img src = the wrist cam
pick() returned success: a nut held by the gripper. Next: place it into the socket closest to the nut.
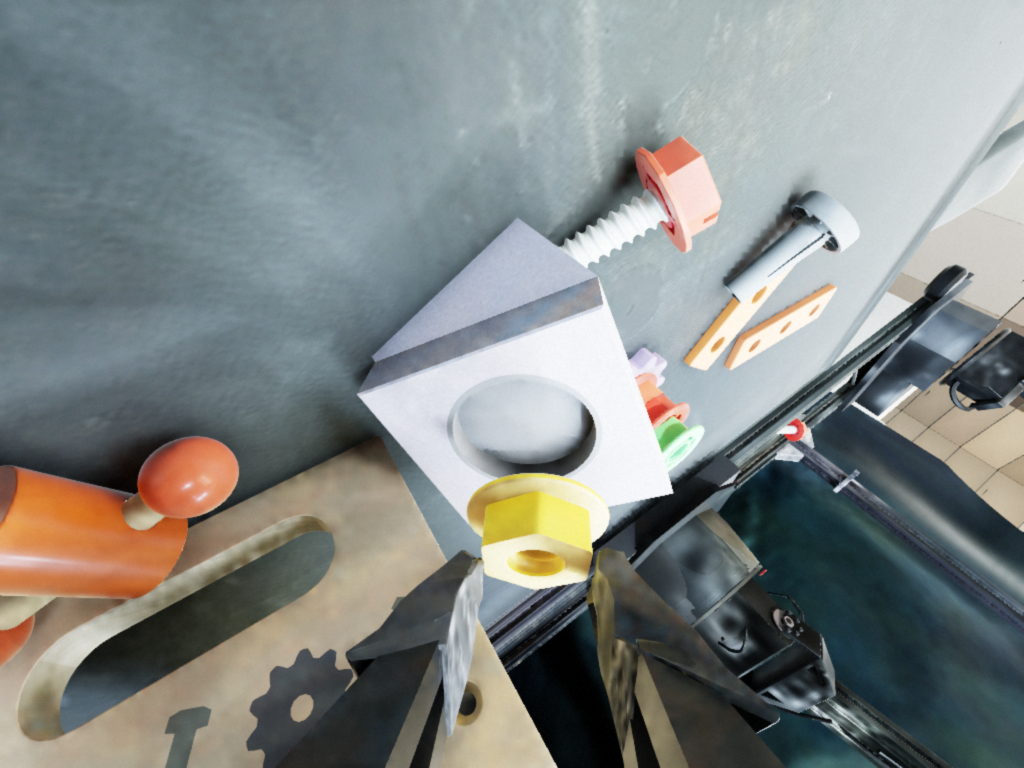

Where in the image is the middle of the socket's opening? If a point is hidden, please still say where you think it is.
(523, 436)
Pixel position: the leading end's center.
(537, 513)
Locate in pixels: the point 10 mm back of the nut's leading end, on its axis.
(536, 552)
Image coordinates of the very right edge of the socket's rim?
(595, 441)
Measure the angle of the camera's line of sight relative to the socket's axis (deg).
45°
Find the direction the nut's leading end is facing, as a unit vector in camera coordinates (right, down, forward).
[0.07, -0.67, 0.74]
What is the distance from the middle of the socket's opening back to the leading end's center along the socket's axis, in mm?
22 mm
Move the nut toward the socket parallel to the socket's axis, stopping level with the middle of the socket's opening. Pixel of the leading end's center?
(539, 447)
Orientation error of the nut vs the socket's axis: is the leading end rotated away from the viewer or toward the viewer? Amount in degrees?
toward, 4°
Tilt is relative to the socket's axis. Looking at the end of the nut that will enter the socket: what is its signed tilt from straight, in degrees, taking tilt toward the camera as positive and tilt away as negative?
4°
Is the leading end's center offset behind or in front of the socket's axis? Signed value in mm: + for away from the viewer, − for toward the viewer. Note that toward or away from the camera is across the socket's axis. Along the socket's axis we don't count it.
4
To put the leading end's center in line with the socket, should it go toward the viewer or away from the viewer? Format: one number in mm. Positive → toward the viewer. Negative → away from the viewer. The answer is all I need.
4
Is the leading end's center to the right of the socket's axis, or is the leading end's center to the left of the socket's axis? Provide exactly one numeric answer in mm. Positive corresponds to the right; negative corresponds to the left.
5
